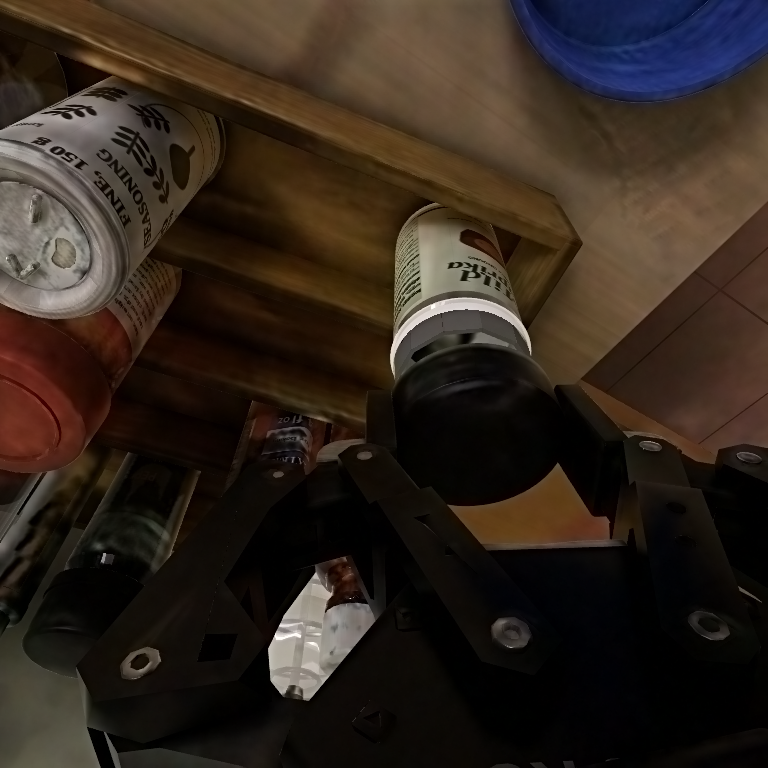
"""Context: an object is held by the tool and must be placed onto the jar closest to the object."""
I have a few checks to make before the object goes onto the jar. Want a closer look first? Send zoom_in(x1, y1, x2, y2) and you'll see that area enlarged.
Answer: zoom_in(350, 310, 590, 550)
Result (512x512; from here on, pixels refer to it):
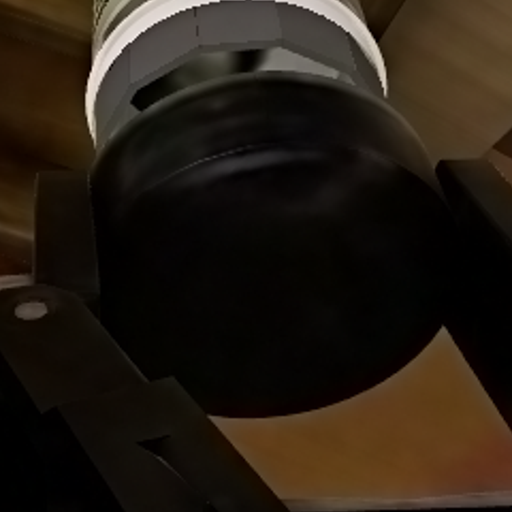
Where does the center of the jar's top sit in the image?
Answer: (243, 164)
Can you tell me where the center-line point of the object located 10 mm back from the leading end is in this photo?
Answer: (265, 265)
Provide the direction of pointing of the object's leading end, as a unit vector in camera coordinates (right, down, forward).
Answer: [-0.04, -0.61, 0.79]
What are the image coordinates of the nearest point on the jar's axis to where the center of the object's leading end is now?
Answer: (251, 219)
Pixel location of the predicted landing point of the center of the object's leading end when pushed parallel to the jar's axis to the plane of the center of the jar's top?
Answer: (246, 163)
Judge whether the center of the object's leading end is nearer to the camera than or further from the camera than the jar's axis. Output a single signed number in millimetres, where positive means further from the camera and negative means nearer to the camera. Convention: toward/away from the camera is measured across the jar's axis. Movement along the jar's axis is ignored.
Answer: -0.1
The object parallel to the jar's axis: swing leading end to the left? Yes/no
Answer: no
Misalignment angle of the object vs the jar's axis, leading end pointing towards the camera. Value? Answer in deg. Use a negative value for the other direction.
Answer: -0.1
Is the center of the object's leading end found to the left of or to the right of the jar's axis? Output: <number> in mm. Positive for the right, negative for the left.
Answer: 0.4
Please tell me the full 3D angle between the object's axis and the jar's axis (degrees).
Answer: 3.4
